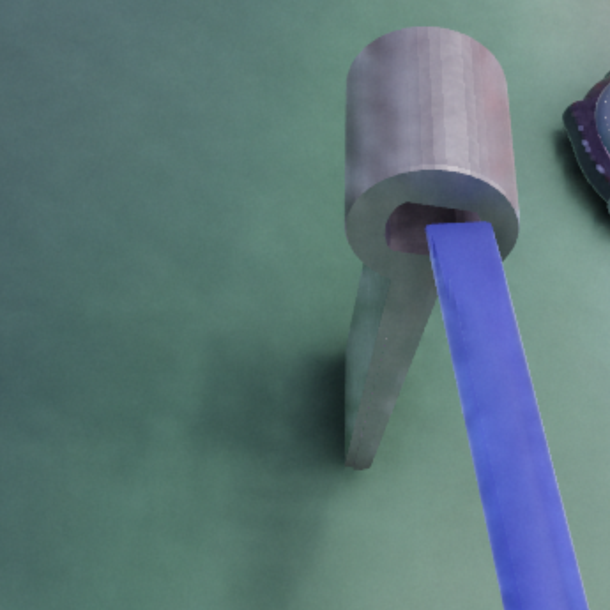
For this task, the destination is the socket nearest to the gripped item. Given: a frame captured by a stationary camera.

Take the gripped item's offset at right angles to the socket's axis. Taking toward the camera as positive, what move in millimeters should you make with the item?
-4 mm
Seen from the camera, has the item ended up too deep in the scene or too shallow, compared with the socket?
Too shallow
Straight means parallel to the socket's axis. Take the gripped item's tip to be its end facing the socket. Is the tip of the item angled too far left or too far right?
Too far left
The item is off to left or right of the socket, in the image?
Right
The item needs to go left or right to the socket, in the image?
Left
